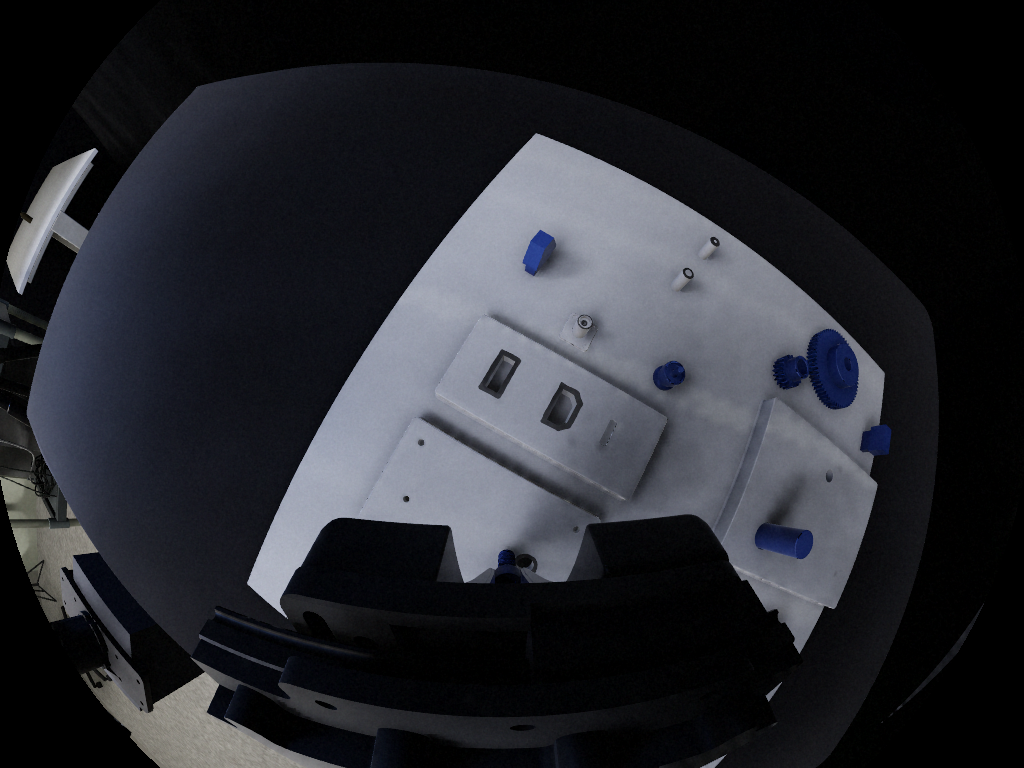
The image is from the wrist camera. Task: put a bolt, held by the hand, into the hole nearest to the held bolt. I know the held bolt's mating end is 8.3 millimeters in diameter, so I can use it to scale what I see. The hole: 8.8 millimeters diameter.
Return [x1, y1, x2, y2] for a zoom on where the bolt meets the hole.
[440, 510, 540, 610]
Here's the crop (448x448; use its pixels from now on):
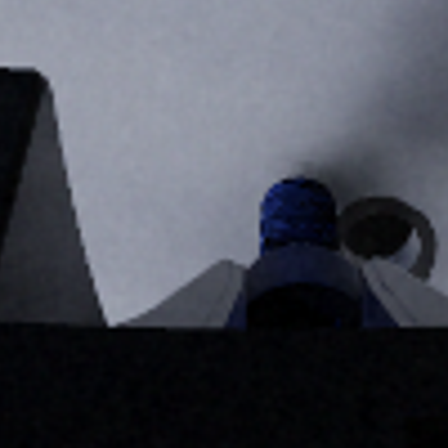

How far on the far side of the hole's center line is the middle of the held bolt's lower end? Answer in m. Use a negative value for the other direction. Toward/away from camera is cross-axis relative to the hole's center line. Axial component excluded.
-0.0070

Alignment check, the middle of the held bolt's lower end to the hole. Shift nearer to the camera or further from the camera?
Further

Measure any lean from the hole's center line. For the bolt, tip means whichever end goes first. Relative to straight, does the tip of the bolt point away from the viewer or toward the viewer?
toward

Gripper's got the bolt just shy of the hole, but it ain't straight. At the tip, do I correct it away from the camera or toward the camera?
Away

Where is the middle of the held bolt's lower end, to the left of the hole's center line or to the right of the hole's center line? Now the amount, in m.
Left, 0.0083 m

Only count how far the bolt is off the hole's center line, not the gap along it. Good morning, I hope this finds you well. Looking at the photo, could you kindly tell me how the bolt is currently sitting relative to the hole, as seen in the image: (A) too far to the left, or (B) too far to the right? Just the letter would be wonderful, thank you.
A

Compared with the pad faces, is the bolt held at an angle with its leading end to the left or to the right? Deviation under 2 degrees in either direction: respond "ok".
ok

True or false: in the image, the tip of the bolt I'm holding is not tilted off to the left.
True
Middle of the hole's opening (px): (380, 249)
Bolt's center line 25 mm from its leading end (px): (302, 320)
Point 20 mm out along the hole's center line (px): (394, 305)
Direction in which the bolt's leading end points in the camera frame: [-0.03, -0.01, 1.00]
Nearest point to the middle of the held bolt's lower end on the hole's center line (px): (381, 252)
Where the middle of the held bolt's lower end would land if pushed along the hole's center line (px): (297, 203)
